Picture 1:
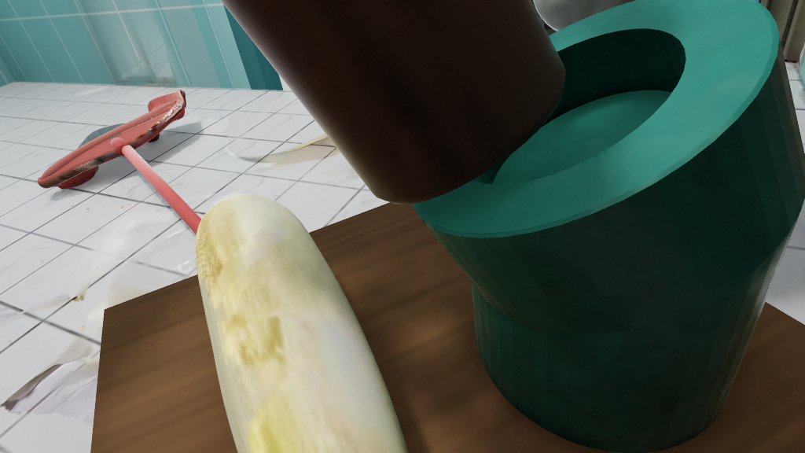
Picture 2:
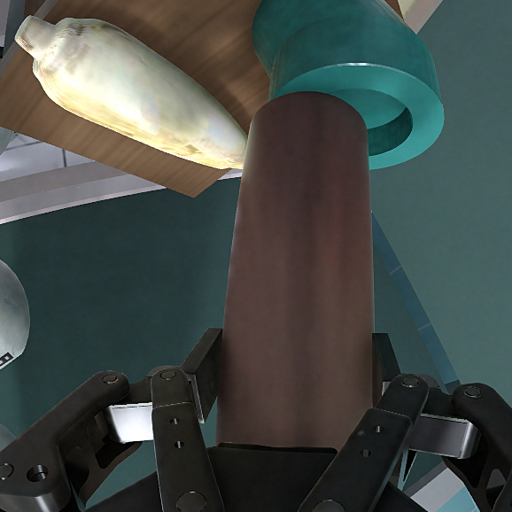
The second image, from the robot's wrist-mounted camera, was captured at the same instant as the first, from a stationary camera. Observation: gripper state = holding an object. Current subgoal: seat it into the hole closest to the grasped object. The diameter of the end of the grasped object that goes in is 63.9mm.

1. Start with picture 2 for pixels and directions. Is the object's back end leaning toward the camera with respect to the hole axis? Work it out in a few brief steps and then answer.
Leading end at [308, 130]
50 mm back along its center line: [304, 207]
If it were straight, that would be at [305, 212]
The difference has a component of 4.5 px toward the camera
At about 0.87 px/mm, that's 4.5 / 0.87 = 5.2 mm
Its back end leans asin(5.2 / 50) = 6° that way, so its leading end points away from the camera
Answer: Yes

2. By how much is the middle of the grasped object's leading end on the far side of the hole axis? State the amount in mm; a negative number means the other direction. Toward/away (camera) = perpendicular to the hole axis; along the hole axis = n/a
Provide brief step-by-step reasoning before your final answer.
Picture 2: leading end at [308, 130], hole at [355, 126]
Picture 1: leading end at [466, 136], hole at [555, 102]
Let g be the gap along the axis, d the offset away from picture 2's camera, and s the offset to the right in picture 2
s ≈ -25.8 mm
In picture 2 it looks 1.4 mm out along the axis: 0.8 g + 0.6 d + 0.04 s = 1.4
In picture 1 it looks 4.1 mm out along the axis: 0.89 g - 0.45 d + 0.05 s = 4.1
Solving: g = 4.8 mm, d = -2.4 mm
Answer: -2.4
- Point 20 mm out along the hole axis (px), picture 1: [524, 41]
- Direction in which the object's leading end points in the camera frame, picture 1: [0.57, 0.72, 0.39]
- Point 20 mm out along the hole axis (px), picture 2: [356, 156]
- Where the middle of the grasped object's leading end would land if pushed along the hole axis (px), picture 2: [308, 124]
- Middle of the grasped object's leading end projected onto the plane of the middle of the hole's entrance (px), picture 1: [474, 148]

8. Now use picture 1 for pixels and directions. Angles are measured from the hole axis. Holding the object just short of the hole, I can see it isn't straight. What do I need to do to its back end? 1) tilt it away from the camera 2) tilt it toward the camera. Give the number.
2

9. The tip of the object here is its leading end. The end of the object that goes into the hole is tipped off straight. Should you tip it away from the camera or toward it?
away

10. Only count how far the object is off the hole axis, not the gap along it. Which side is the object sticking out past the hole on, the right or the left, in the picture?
left
